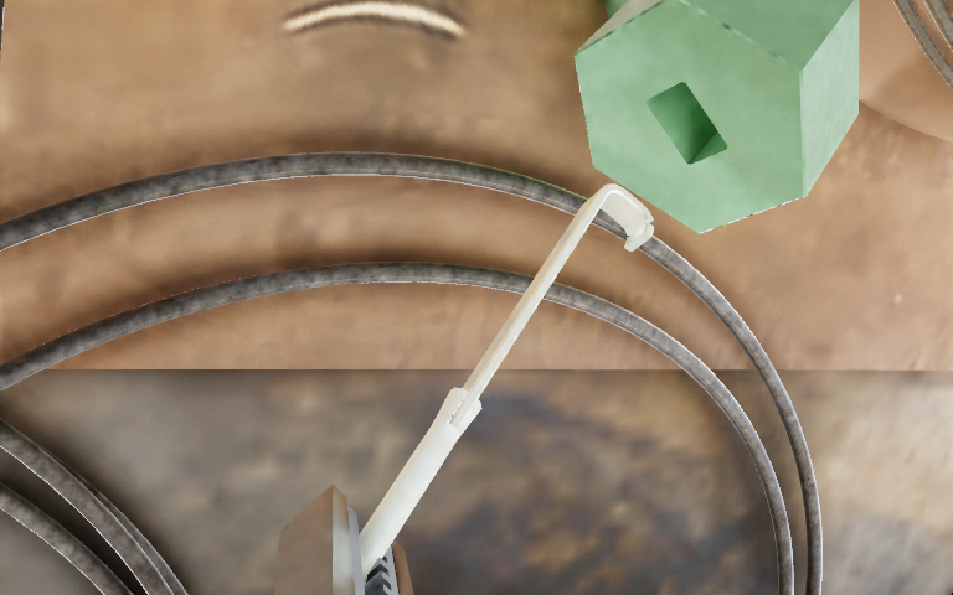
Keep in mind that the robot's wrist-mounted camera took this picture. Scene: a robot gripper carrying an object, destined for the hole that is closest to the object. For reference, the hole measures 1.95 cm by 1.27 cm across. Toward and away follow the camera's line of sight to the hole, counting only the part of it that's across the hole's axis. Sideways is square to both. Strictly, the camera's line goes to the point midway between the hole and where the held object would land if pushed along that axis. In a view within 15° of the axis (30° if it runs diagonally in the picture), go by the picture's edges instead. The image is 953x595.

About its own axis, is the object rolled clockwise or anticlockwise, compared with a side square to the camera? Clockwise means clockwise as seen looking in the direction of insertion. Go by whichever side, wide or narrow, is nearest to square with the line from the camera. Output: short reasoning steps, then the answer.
Across its leading end, its midline runs from (605, 187) to (646, 222)
Square to the camera, that would run from (602, 190) to (649, 219)
So it's rolled about 13° clockwise
=> Clockwise
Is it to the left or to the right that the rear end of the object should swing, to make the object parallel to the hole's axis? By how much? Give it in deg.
6° left
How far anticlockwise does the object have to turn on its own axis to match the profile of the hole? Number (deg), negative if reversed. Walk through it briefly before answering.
Across its leading end, its midline runs from (605, 187) to (646, 222)
Matched to the hole, that would run from (609, 185) to (642, 224)
So it's rolled about 13° anticlockwise
=> -13
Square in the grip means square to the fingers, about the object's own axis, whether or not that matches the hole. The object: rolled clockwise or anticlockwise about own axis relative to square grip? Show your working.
Across its leading end, its midline runs from (605, 187) to (646, 222)
Square in the fingers, that would run from (609, 184) to (642, 224)
So it's rolled about 15° anticlockwise
=> Anticlockwise
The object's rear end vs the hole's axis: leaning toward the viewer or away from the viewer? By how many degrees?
3° away
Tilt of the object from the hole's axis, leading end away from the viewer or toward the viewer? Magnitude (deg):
3° toward
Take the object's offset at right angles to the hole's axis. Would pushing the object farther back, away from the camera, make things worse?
Yes
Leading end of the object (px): (626, 205)
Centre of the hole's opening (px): (686, 124)
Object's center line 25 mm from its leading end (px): (578, 282)
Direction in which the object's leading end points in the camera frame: [0.48, -0.69, 0.55]
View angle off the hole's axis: 39°
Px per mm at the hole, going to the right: 4.2
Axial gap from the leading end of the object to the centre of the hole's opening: 31.8 mm
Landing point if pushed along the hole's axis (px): (685, 132)
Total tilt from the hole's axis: 7°
